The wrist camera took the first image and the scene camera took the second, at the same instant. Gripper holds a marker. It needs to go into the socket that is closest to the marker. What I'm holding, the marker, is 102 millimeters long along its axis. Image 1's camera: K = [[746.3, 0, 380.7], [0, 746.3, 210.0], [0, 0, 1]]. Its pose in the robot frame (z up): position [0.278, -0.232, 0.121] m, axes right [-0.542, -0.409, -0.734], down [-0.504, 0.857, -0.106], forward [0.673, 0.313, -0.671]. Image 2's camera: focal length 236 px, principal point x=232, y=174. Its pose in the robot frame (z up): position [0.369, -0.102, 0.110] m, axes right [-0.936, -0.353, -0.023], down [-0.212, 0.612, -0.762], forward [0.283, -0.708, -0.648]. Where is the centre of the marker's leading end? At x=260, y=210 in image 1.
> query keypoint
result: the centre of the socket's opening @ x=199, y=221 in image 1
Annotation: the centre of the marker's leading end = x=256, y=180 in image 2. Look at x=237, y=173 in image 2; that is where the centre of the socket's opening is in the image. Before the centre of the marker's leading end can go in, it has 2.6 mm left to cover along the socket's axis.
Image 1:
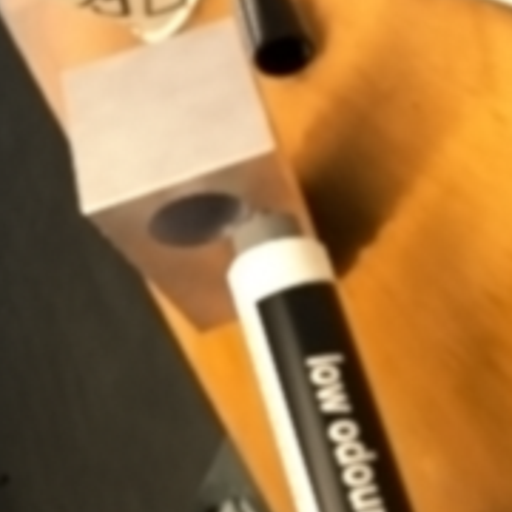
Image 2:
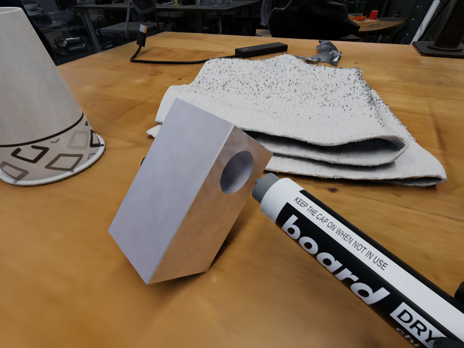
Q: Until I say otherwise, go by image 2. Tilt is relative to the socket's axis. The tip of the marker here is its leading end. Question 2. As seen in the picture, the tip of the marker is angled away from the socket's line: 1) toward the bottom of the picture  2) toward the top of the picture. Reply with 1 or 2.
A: 2
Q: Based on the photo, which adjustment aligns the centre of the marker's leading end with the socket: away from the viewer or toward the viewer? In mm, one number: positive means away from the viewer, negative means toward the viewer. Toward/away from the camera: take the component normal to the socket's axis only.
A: -11.9
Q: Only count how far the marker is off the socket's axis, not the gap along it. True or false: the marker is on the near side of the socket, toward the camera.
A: False
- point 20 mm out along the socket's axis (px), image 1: x=221, y=311
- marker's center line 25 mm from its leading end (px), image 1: x=298, y=329
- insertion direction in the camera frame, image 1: [-0.32, -0.81, 0.48]
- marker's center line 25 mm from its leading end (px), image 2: x=302, y=217
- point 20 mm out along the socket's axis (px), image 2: x=278, y=198
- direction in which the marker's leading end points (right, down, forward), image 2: [-0.65, -0.55, 0.53]
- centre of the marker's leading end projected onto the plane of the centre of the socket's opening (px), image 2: x=251, y=177
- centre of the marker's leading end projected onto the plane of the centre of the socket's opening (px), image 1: x=257, y=199
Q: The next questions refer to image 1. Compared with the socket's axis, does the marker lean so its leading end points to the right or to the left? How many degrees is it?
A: 1.3° left
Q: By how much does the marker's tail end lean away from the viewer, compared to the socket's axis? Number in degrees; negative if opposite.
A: 6.8
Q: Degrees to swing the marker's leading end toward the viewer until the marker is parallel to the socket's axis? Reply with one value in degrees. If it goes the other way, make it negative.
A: -6.8
